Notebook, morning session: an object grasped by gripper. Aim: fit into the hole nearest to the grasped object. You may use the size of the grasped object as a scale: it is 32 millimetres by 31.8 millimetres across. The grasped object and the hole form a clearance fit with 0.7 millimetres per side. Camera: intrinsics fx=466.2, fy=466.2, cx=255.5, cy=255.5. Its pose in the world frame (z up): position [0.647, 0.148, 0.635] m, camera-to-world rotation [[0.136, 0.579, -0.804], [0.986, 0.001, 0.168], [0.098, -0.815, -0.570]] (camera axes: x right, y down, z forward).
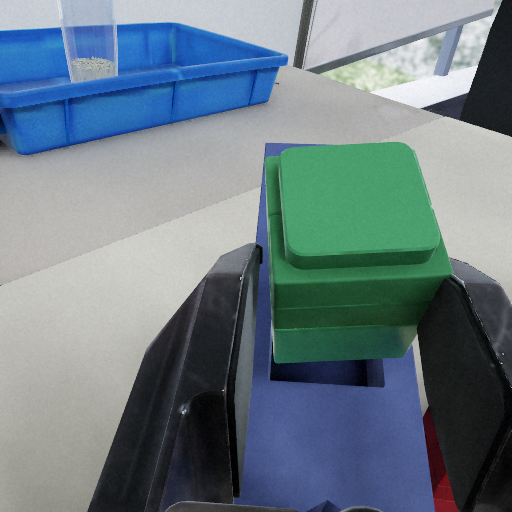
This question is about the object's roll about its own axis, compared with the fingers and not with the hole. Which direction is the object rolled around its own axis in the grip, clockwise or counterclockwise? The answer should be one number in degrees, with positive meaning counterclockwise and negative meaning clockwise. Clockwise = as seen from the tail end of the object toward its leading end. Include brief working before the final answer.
Across its leading end, its midline runs from [270, 305] to [392, 300]
Square in the fingers, that would run from [270, 300] to [393, 305]
So it's rolled about 6° counterclockwise
Answer: 6
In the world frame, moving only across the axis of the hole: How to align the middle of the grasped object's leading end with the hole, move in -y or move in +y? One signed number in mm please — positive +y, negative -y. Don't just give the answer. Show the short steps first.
Move right ≈ -0.1 mm, along [0.38, 0.92, 0.04]
Move away from the camera ≈ 3.6 mm, along [-0.88, 0.35, 0.33]
y: -0.1 × 0.92 + 3.6 × 0.35 = 1.2 mm
Answer: 1.2
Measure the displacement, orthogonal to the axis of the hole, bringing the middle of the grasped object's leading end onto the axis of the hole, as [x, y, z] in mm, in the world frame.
[-3.2, 1.1, 1.2]
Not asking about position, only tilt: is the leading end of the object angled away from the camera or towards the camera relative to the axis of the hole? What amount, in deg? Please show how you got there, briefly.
If it were straight, the object would be seen about 32° from end-on
It's seen about 29° from end-on
Its tail end leans 32 - 29 = 3° towards the camera, so its leading end points away from the camera
Answer: 3° away
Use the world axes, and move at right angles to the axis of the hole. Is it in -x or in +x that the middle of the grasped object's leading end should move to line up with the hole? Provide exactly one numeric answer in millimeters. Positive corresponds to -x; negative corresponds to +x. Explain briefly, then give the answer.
Move right ≈ -0.1 mm, along [0.38, 0.92, 0.04]
Move away from the camera ≈ 3.6 mm, along [-0.88, 0.35, 0.33]
x: -0.1 × 0.38 + 3.6 × -0.88 = -3.2 mm
Answer: 3.2
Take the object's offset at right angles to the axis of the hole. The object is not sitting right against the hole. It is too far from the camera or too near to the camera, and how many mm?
Too near to the camera, by 3.6 mm.
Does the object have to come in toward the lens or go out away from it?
out
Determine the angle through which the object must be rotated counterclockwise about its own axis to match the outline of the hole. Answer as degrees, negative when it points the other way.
-6
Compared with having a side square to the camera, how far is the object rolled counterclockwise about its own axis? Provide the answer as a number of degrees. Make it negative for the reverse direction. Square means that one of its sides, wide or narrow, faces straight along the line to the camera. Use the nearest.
17
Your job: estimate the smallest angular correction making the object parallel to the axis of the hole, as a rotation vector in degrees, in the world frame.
[-1, -3, 0]
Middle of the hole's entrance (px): [325, 331]
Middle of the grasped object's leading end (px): [331, 303]
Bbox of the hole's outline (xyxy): [267, 284, 385, 387]
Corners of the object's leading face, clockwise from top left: [267, 255], [381, 250], [405, 357], [274, 364]
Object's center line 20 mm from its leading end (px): [340, 261]
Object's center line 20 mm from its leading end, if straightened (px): [340, 257]
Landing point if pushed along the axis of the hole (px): [323, 342]
